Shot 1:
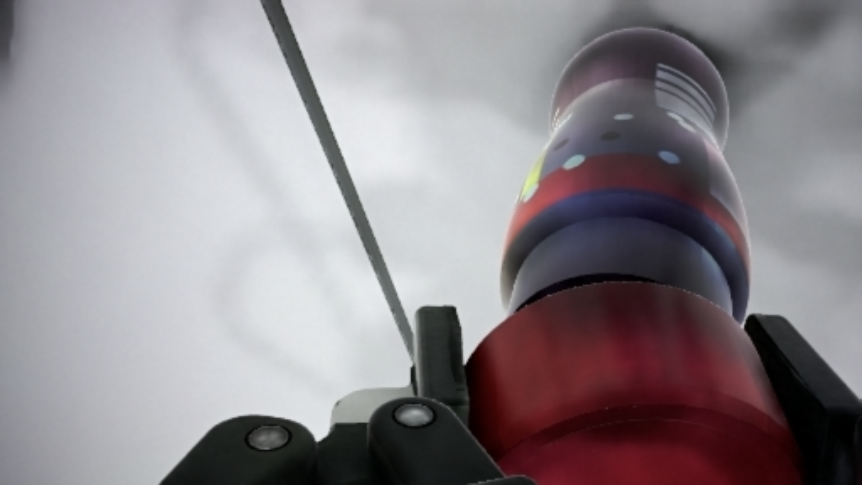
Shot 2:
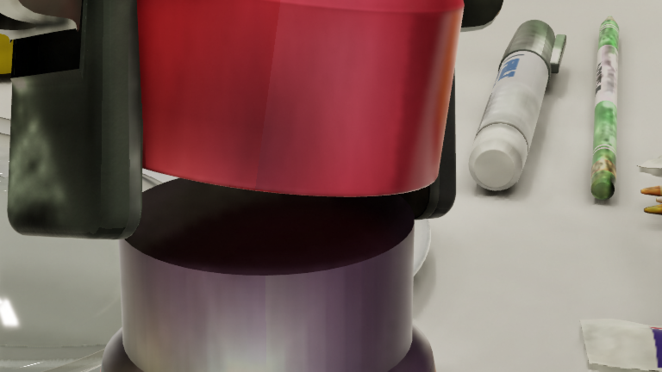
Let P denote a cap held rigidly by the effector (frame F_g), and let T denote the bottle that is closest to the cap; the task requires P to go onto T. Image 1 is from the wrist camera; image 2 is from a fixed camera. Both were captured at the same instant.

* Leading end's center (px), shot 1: (605, 402)
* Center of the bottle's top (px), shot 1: (613, 368)
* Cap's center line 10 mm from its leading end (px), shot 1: (614, 444)
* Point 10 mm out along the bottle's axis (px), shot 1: (609, 406)
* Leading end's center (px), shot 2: (258, 151)
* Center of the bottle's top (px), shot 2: (265, 217)
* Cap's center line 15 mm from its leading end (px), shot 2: (271, 45)
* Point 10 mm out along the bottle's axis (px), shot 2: (264, 150)
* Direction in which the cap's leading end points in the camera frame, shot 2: [-0.13, 0.97, 0.21]
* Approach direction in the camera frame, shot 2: [0.00, 0.94, 0.35]
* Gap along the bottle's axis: 9.8 mm
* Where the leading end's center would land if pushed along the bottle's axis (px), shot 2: (259, 217)
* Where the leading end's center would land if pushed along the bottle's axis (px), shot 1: (609, 365)
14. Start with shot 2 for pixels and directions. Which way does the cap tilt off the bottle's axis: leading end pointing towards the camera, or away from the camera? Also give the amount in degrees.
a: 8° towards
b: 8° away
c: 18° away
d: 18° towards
a
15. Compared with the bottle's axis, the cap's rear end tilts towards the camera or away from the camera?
Away
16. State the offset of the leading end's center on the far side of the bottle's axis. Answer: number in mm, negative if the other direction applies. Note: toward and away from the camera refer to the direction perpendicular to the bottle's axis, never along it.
0.1
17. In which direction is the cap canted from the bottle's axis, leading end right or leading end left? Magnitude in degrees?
8° left
